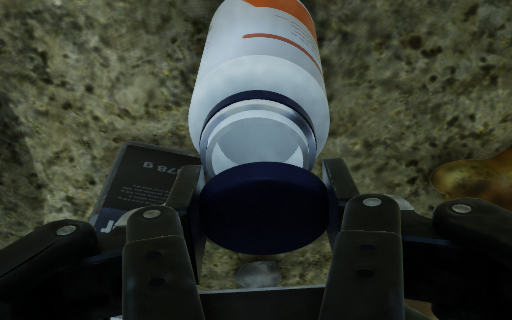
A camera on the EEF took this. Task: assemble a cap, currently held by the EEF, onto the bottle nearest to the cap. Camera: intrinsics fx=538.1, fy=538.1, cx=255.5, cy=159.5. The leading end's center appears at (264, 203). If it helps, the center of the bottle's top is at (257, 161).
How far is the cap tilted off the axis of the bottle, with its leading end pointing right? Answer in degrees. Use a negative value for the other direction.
-3
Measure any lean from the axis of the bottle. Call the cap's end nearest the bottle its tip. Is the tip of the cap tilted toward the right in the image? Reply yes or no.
no
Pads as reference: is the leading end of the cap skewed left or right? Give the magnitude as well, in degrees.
0 degrees
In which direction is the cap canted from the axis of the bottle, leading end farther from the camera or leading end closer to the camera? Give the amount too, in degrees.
Closer, 14 degrees
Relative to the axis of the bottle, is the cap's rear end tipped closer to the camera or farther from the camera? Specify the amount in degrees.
Farther, 14 degrees
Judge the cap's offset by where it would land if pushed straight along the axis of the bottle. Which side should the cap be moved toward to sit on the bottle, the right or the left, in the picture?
left
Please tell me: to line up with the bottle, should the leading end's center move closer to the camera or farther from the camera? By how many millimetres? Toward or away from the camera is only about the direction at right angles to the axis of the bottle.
Closer, 2.8 mm
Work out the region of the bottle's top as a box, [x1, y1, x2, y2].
[205, 117, 309, 201]
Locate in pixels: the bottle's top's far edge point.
(256, 202)
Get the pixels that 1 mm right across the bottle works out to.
3.1
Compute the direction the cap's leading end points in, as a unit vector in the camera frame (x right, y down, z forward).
[-0.02, -0.76, 0.65]
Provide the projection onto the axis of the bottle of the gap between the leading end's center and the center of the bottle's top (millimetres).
17.1 mm
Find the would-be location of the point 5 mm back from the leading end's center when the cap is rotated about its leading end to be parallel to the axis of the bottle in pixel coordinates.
(263, 214)
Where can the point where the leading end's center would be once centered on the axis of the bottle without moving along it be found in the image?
(256, 196)
